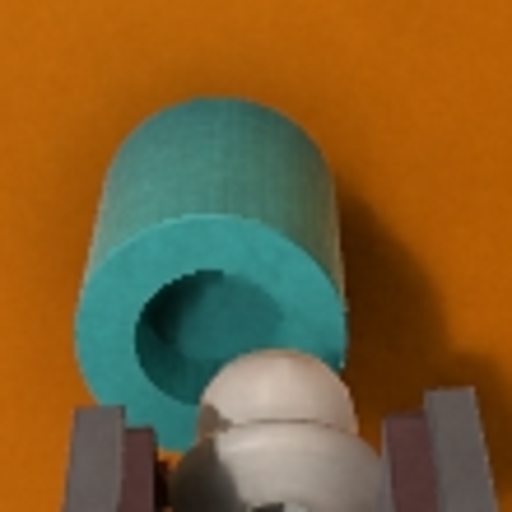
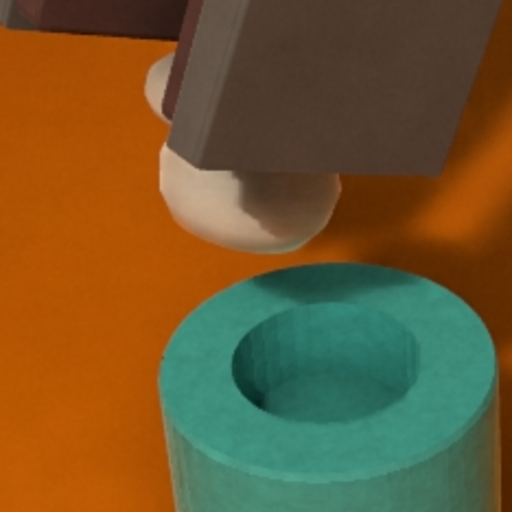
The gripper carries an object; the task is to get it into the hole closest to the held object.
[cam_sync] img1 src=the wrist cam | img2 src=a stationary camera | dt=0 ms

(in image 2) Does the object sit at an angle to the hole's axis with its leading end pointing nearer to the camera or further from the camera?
Nearer

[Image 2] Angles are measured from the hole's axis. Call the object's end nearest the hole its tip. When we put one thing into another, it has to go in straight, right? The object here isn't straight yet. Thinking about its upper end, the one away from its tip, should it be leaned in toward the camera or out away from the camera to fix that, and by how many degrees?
In toward the camera, 12.1 degrees.

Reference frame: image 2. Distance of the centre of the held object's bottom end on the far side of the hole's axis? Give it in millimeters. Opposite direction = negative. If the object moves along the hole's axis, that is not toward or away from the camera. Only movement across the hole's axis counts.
3.4

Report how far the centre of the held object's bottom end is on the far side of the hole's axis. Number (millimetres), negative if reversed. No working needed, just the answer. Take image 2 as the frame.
3.4

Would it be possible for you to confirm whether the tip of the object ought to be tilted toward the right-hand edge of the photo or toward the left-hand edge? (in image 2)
It ought to be tilted toward the right-hand edge.

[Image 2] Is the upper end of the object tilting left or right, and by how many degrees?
Right, 17.4 degrees
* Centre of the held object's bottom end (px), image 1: [274, 385]
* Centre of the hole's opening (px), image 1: [211, 340]
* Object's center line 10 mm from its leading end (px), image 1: [278, 502]
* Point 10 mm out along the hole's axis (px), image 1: [207, 412]
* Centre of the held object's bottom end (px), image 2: [238, 223]
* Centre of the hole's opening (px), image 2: [326, 360]
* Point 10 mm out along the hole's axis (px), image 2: [317, 250]
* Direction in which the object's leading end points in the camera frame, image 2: [-0.19, 0.91, 0.36]
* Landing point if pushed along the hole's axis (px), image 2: [250, 338]
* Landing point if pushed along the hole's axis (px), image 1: [273, 310]

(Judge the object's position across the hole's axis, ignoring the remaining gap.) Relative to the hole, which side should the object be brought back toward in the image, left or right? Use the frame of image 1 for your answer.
Left

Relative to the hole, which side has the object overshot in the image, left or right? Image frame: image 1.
Right

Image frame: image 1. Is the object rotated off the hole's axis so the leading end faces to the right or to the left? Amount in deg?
1.8° left

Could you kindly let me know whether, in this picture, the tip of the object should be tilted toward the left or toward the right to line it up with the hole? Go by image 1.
The tip should be tilted toward the right.

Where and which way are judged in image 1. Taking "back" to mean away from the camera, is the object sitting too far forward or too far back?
too far forward

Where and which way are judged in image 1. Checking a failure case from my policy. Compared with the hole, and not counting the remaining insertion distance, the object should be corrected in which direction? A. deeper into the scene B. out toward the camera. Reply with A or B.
A
